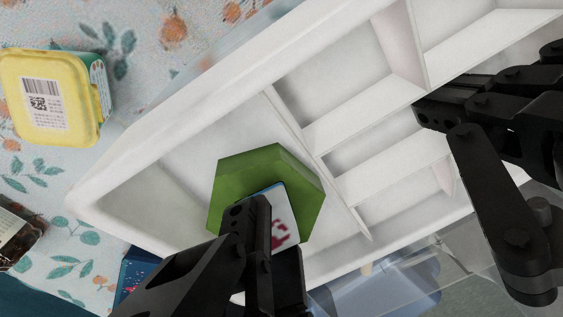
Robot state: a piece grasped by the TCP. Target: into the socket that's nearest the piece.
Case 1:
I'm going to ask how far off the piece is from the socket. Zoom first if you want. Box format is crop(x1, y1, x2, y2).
crop(190, 150, 300, 260)
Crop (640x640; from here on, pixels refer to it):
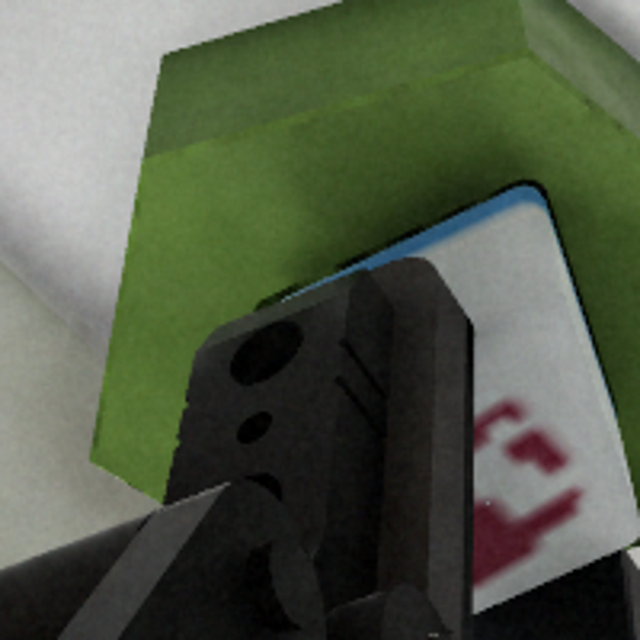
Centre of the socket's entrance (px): (436, 367)
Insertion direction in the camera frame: [-0.10, -0.49, 0.87]
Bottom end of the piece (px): (438, 360)
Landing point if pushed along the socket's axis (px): (437, 351)
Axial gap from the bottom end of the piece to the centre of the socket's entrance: 1 mm
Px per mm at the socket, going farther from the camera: 7.8
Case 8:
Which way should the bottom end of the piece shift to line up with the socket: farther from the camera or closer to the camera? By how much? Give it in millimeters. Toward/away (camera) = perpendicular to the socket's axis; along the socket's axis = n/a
Farther, 2 mm
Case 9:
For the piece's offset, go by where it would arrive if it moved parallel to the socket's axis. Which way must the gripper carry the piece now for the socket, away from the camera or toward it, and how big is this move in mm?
Away from the camera, 2 mm.
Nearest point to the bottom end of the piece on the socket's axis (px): (437, 376)
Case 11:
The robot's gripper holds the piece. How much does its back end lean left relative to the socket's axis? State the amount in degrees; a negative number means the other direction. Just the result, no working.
-1
